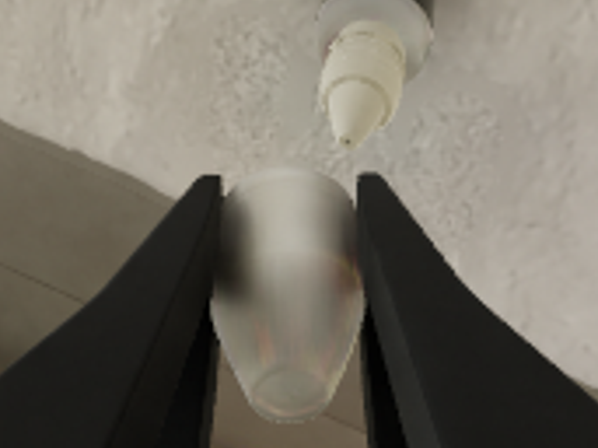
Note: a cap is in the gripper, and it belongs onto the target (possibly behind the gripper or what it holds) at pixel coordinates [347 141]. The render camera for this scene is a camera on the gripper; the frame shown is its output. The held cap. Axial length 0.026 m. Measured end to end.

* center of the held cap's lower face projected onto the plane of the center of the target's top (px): (312, 149)
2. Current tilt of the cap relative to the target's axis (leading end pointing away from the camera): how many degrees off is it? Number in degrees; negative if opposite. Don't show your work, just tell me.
5
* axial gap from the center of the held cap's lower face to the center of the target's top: 15.7 mm
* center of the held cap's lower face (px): (286, 222)
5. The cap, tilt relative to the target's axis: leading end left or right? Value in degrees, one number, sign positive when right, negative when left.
-15
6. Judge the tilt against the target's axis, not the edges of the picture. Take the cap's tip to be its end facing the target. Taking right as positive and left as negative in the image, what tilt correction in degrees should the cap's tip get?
15°
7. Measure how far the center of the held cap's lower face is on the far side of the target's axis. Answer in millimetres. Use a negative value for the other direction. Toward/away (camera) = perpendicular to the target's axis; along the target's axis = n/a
3.5
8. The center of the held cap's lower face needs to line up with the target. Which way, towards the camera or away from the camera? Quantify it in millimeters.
towards, 3.5 mm
